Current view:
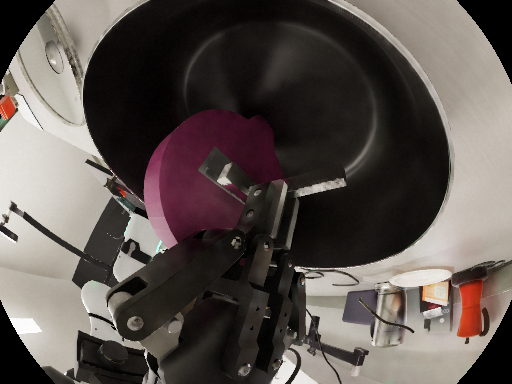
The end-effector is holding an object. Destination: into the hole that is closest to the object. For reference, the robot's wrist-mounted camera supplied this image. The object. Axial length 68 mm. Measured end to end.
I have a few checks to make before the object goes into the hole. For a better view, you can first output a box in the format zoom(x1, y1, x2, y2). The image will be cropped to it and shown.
zoom(190, 120, 410, 340)
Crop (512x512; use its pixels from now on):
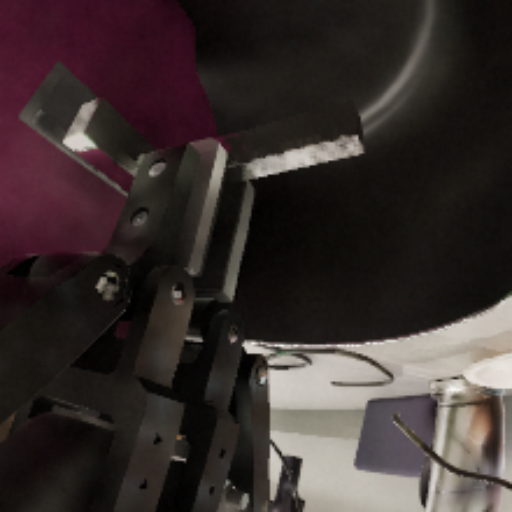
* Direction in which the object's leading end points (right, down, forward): [-0.79, 0.24, 0.56]
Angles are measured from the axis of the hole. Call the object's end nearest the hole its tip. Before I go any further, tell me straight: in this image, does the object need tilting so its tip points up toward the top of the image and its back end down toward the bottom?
Yes
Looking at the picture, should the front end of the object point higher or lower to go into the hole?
higher
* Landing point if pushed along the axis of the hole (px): [123, 180]
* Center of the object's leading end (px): [134, 178]
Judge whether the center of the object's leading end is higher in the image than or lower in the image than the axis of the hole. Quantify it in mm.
Lower, 7 mm
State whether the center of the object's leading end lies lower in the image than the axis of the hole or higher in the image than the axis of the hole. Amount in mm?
Lower, 7 mm
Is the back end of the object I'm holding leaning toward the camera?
No.
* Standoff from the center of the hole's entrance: 5 mm
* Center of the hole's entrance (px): [119, 157]
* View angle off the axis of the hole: 46 deg
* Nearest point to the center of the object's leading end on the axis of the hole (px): [129, 155]
